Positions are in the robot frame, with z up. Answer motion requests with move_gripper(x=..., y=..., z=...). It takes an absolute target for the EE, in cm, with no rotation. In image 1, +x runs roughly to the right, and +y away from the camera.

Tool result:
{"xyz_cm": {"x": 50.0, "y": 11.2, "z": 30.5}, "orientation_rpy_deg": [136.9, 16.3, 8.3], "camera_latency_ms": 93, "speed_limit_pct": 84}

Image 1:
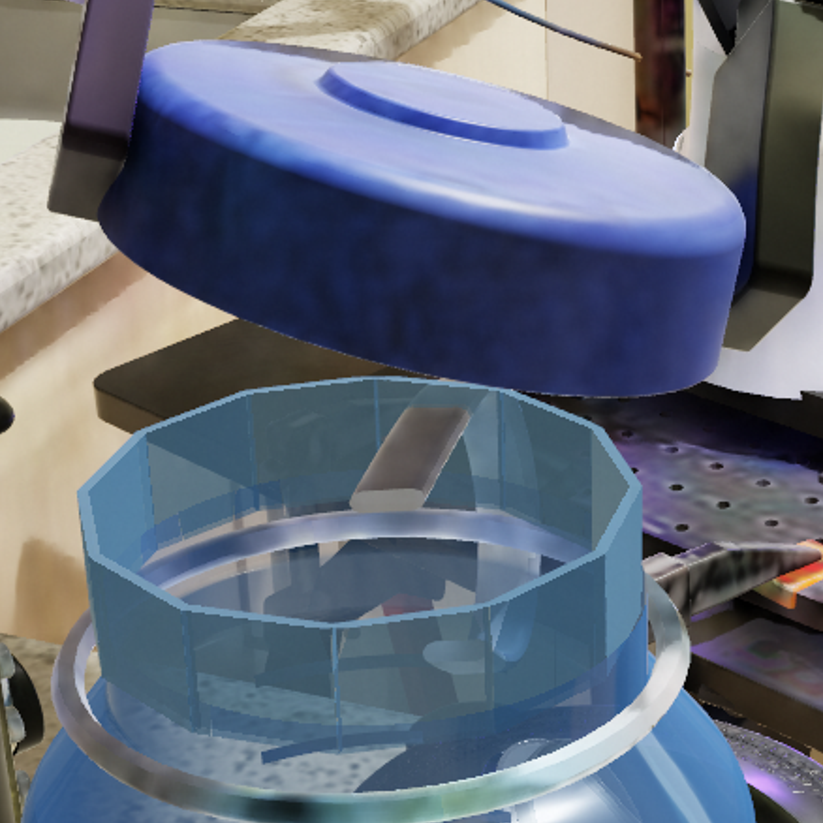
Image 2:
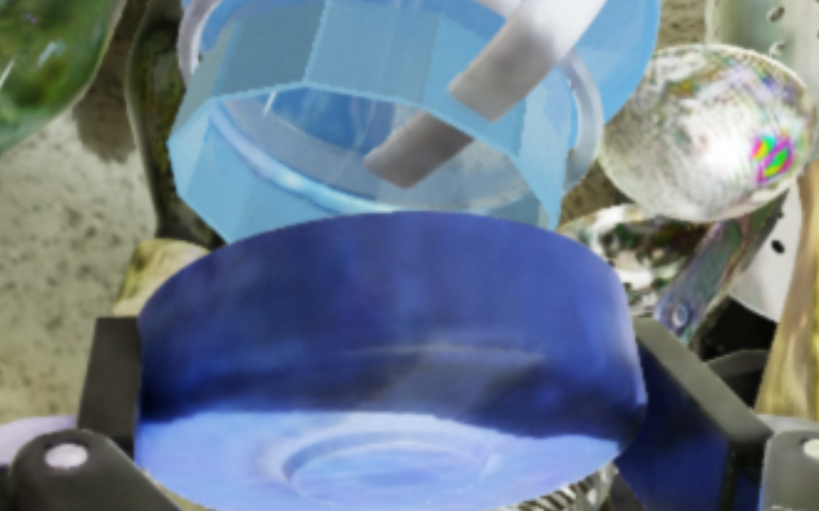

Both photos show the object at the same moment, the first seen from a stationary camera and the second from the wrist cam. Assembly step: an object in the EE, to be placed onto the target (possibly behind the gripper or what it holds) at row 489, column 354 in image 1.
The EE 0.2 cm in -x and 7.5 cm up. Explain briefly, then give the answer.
Now at {"x": 50.0, "y": 11.2, "z": 30.5}
Move by {"x": -0.2, "y": 0.0, "z": 7.5}
x: 50.0 - 0.2 = 49.8
y: 11.2 + 0.0 = 11.2
z: 30.5 + 7.5 = 38.0
Answer: move_gripper(x=49.8, y=11.2, z=38.0)
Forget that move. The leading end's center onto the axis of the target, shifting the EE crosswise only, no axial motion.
move_gripper(x=49.3, y=10.5, z=30.5)
